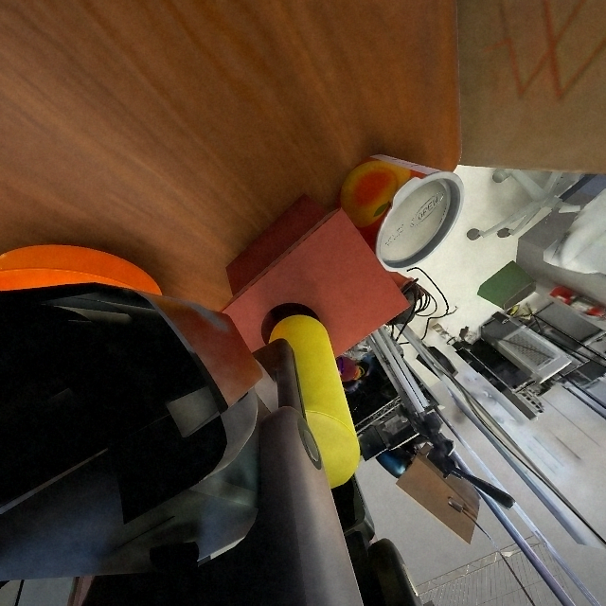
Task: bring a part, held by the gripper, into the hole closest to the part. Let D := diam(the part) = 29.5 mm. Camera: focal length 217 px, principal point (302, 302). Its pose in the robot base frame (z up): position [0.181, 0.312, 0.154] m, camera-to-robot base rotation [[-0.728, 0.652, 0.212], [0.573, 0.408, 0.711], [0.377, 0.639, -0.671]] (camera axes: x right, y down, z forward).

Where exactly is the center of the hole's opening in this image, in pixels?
(291, 331)

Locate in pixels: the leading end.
(299, 342)

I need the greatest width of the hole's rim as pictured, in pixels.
61 px

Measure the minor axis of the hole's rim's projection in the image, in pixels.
55 px

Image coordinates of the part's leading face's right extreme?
(328, 342)

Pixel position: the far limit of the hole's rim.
(291, 357)

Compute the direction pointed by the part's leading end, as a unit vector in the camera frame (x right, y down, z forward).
[-0.02, -0.31, 0.95]

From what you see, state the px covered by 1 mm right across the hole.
2.0

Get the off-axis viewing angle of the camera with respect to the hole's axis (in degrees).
27°

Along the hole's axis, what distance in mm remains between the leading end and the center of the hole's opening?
3.0 mm

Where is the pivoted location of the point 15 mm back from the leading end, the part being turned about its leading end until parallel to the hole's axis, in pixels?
(299, 359)

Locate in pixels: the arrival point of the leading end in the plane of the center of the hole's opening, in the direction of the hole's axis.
(299, 339)

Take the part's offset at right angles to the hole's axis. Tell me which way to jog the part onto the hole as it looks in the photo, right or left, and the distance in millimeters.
Left, 4.1 millimeters

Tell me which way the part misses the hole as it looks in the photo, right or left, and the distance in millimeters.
Right, 4.1 millimeters

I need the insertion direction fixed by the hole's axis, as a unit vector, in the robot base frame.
[0.00, 0.53, -0.85]

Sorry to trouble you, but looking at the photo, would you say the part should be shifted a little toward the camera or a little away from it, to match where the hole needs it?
toward

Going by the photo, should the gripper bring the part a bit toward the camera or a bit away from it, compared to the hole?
A bit toward the camera, 4.2 mm.

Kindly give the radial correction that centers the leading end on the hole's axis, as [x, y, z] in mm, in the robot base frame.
[-0.2, -5.0, -3.1]

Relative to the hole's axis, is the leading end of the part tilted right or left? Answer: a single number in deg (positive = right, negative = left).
0

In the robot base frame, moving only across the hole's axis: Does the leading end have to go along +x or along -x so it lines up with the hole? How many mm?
-x, 0.2 mm

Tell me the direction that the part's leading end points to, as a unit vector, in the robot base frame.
[0.01, 0.54, -0.84]
